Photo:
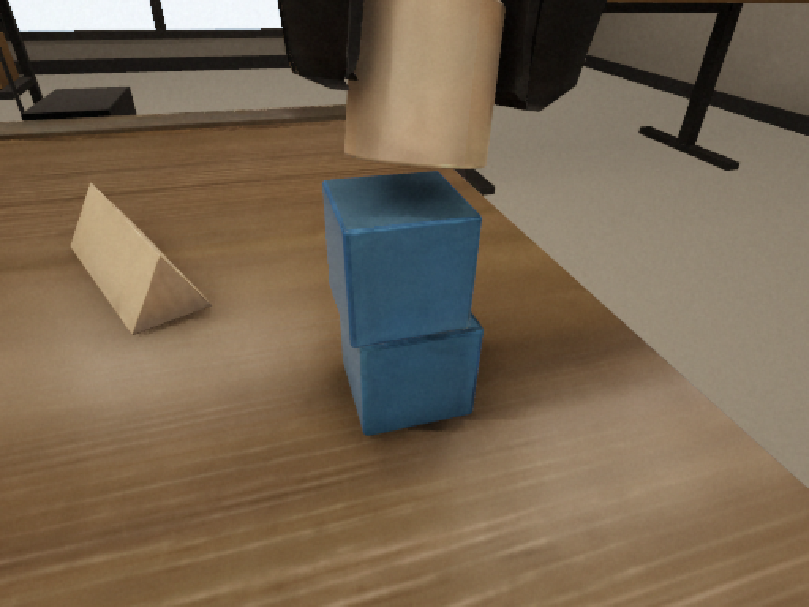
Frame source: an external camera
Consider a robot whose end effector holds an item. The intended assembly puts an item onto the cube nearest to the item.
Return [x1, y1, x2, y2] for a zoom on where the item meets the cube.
[240, 0, 620, 380]
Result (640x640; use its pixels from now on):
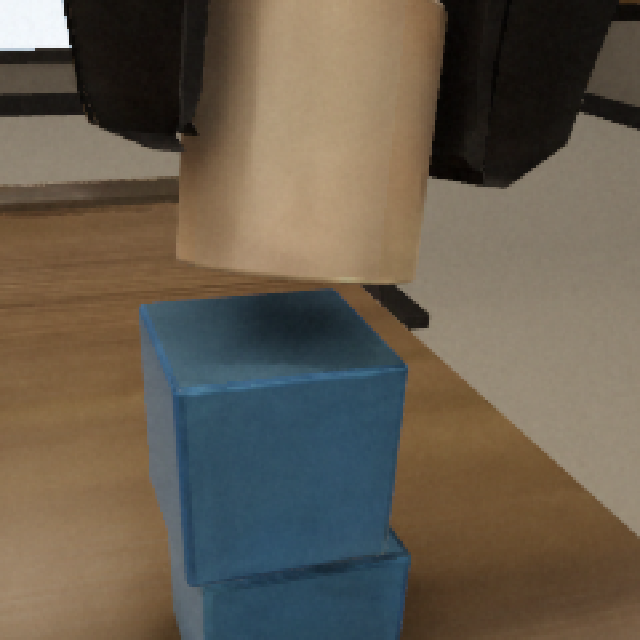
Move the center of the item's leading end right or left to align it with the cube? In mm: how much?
Left, 3.7 mm
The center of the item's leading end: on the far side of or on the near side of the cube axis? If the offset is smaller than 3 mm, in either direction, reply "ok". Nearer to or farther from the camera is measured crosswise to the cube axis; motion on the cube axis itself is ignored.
ok
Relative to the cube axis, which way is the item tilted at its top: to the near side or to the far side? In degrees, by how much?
Far side, 14°
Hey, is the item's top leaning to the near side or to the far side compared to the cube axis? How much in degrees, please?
Far side, 14°
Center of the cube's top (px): x=264, y=332
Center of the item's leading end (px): x=295, y=270
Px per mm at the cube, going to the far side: 3.1
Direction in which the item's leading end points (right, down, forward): [-0.08, 0.94, 0.34]
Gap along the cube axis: 7.7 mm
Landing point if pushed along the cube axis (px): x=293, y=329
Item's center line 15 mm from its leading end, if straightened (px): x=300, y=140
